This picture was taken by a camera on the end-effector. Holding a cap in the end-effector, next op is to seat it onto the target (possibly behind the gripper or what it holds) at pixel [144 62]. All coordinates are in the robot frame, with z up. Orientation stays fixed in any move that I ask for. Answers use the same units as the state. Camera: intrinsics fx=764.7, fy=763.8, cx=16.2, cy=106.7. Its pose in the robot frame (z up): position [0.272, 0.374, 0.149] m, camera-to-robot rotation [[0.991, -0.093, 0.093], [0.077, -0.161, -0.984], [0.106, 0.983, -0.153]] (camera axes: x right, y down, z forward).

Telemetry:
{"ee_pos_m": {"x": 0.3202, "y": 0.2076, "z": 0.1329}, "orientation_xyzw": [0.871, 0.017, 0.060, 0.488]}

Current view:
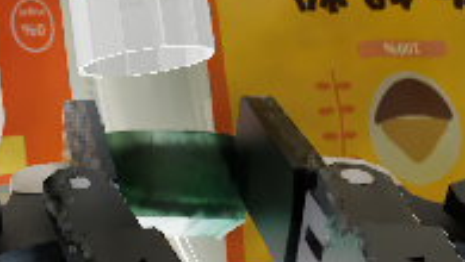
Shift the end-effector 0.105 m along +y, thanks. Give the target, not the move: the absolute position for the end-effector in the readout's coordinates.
{"x": 0.3202, "y": 0.3126, "z": 0.1329}
